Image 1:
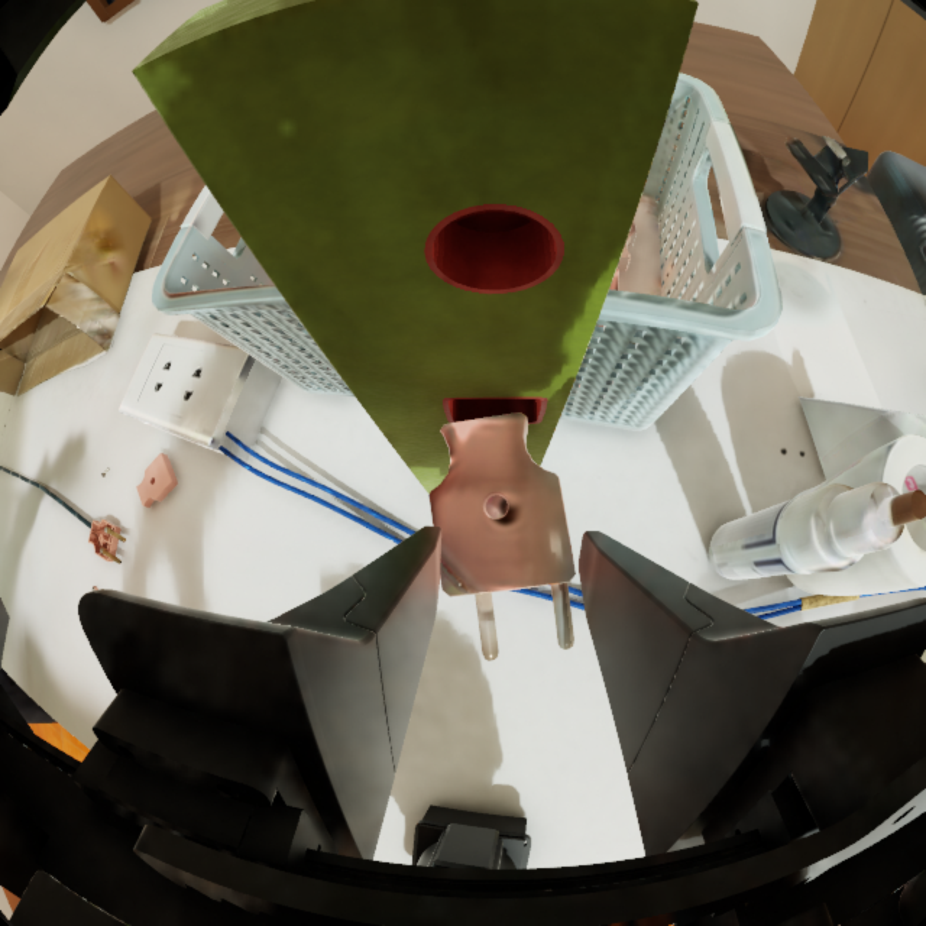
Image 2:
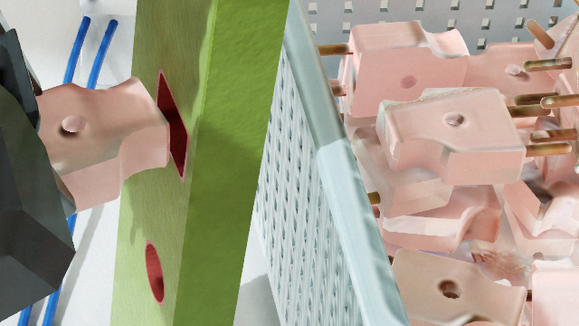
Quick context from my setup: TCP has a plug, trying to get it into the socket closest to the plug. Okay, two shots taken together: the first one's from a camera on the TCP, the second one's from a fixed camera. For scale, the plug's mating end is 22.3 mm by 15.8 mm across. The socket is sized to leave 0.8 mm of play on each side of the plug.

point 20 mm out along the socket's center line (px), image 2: [96, 137]
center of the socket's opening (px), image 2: [171, 124]
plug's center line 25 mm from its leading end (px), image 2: [64, 143]
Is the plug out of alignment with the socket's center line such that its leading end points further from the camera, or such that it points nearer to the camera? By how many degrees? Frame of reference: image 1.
0°
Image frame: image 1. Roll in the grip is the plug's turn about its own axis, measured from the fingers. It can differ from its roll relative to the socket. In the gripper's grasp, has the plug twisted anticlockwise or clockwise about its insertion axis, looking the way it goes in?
Anticlockwise
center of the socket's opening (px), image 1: [495, 411]
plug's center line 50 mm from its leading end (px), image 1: [509, 620]
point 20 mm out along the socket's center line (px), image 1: [495, 486]
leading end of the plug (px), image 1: [485, 424]
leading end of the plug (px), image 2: [154, 120]
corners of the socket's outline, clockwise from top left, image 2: [160, 69], [188, 134], [182, 180], [155, 115]
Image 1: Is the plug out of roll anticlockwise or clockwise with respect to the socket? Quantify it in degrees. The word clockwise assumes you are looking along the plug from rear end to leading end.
anticlockwise, 6°
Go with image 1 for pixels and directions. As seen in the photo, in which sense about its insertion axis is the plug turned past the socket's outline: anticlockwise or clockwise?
anticlockwise
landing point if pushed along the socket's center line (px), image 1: [485, 411]
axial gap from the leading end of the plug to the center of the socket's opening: 3.7 mm
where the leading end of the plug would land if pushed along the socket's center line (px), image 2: [168, 117]
